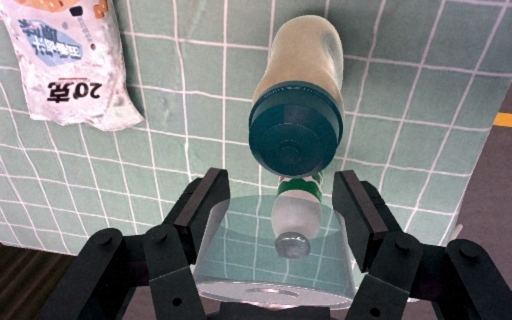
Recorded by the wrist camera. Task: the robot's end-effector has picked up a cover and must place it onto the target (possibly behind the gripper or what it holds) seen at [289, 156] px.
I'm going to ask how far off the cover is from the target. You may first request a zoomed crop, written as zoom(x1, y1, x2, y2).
zoom(160, 90, 390, 320)
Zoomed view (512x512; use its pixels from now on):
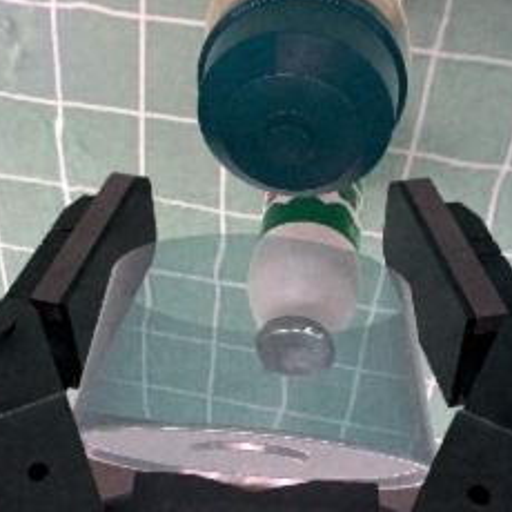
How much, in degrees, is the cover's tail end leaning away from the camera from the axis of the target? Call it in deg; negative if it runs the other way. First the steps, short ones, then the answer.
If it were straight, the cover would be seen about 46° from end-on
It's seen about 71° from end-on
Its tail end leans 71 - 46 = 25° away from the camera, so its leading end points towards the camera
Answer: 25
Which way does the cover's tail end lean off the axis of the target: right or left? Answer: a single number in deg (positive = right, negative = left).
7
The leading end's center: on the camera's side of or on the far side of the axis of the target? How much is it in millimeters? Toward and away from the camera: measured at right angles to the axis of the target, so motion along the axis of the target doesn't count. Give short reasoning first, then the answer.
Leading end at [259, 291], target at [288, 147]
Gap along the axis ≈ 43.0 mm
Pushed straight on, it lands at [287, 140]
Its miss has a component of 6.2 px towards the camera
Scale that way ≈ 3.97 px/mm
Offset = 6.2 / 3.97 = 1.6 mm
Answer: Camera's side, 1.6 mm
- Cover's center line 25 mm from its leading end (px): [248, 455]
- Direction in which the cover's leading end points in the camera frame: [0.09, -0.88, 0.47]
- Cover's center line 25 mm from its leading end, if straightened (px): [234, 423]
